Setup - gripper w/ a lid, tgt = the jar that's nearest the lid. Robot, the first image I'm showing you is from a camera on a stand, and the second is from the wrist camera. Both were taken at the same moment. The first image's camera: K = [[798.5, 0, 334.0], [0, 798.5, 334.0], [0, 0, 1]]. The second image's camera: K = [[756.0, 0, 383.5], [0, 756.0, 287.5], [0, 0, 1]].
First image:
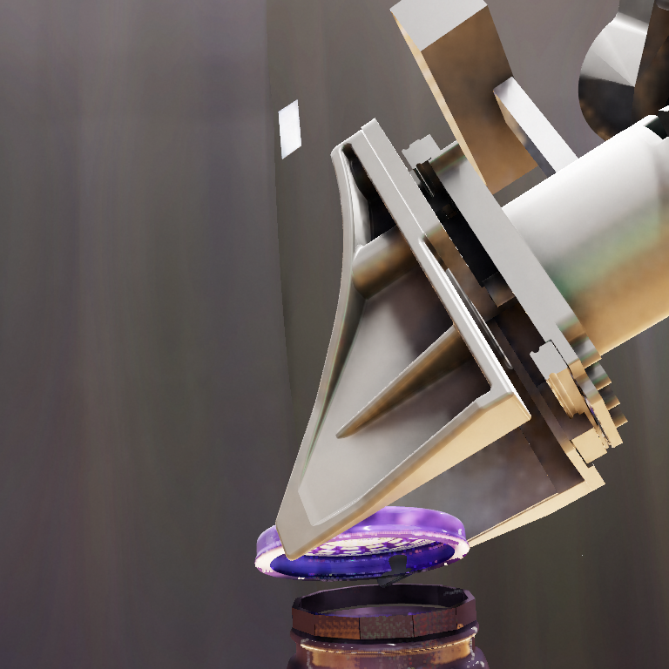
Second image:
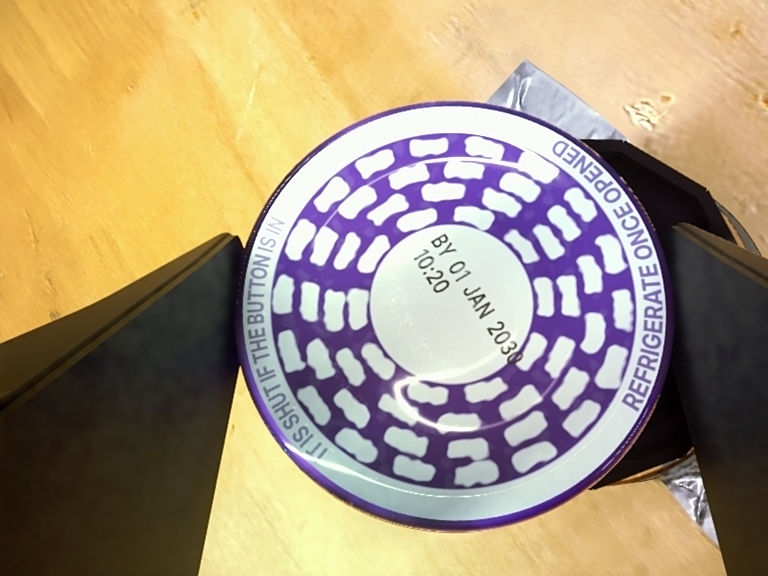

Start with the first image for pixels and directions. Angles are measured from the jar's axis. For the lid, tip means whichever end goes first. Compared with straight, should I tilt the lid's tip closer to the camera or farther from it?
Farther from the camera.
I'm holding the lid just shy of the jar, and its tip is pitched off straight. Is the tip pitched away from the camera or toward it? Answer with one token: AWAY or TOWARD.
TOWARD
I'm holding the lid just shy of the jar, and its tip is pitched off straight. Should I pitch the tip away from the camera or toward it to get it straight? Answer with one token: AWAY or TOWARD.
AWAY
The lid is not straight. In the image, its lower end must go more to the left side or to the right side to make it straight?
left
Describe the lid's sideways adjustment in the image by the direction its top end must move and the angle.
Right, 1.6°
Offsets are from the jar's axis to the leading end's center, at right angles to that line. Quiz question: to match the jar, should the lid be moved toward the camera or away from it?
Away from it
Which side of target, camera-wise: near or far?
Near.
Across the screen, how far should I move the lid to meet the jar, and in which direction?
6 mm to the right
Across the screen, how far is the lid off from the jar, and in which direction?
6 mm to the left
